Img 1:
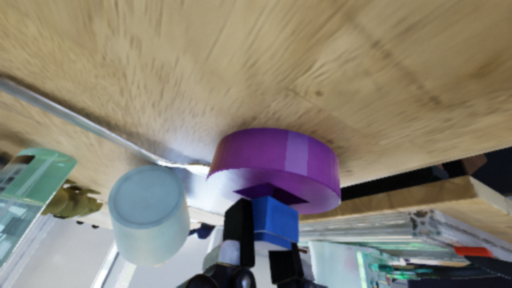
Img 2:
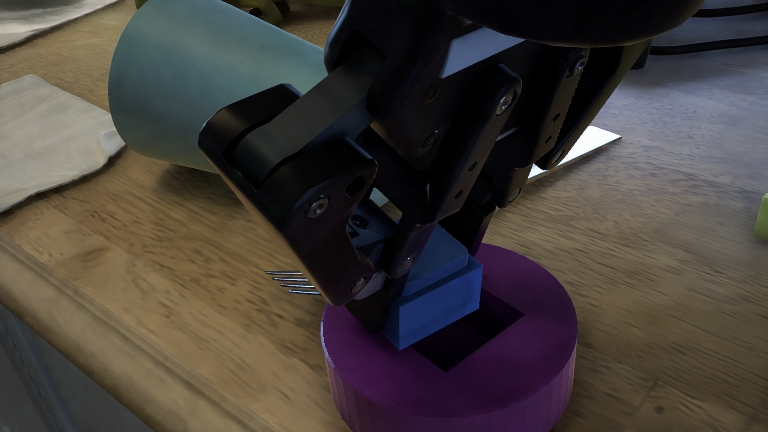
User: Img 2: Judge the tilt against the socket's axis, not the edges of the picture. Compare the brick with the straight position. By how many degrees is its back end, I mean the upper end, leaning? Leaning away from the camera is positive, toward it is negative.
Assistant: -4°

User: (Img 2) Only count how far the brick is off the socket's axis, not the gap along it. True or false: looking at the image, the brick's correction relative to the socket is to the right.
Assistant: True

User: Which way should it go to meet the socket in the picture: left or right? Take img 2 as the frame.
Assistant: Right

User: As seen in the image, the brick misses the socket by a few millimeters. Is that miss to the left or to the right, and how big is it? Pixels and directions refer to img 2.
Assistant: To the left, 12 mm

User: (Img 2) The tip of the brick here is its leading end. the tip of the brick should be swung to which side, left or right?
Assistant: right

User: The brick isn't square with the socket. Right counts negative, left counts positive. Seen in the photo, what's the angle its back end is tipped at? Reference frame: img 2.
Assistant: -4°

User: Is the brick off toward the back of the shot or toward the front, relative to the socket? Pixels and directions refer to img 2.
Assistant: Toward the back

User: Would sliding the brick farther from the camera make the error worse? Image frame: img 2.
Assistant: Yes

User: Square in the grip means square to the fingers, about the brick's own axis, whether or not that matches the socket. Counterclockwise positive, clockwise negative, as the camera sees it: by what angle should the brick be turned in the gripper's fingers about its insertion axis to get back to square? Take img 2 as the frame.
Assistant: 9°

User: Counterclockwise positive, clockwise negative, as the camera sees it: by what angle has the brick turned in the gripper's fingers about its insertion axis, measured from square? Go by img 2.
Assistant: -9°

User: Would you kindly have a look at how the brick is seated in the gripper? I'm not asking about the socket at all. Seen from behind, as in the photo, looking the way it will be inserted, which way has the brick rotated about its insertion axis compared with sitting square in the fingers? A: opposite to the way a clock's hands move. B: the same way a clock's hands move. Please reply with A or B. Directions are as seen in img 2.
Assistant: B

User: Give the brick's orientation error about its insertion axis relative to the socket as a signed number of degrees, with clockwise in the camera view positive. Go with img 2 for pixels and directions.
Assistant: 6°

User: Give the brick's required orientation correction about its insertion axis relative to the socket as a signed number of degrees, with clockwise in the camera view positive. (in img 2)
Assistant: -6°
